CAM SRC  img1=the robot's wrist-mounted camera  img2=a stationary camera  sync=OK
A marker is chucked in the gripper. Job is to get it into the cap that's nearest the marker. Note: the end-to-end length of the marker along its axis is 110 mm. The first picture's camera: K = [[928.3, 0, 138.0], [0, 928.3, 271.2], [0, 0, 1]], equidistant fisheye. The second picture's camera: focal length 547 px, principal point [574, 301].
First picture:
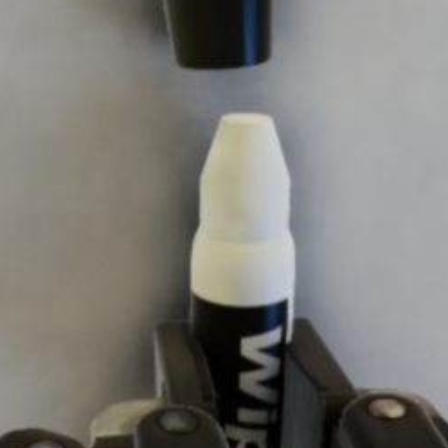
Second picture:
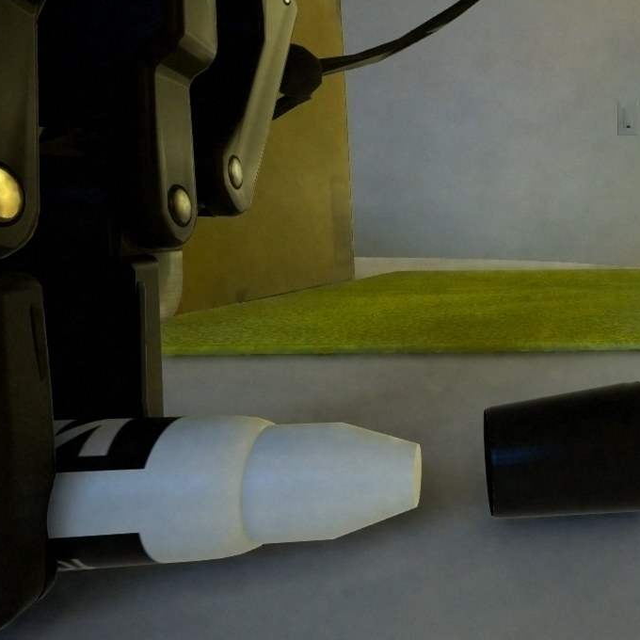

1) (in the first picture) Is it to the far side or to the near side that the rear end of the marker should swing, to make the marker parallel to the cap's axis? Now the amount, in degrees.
far side, 3°

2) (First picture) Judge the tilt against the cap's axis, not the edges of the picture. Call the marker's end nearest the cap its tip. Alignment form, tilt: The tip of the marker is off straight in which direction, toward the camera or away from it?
The tip is off straight by 3° away from the camera.
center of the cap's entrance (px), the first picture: [223, 58]
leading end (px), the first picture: [246, 117]
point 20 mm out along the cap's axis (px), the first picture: [231, 179]
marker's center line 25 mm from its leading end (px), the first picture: [242, 266]
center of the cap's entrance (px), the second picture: [490, 461]
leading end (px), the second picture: [417, 475]
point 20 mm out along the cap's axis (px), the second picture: [339, 479]
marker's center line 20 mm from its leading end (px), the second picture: [255, 482]
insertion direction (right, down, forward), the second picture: [0.97, -0.05, 0.23]
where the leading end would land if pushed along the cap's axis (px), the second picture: [492, 466]
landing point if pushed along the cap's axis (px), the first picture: [242, 57]
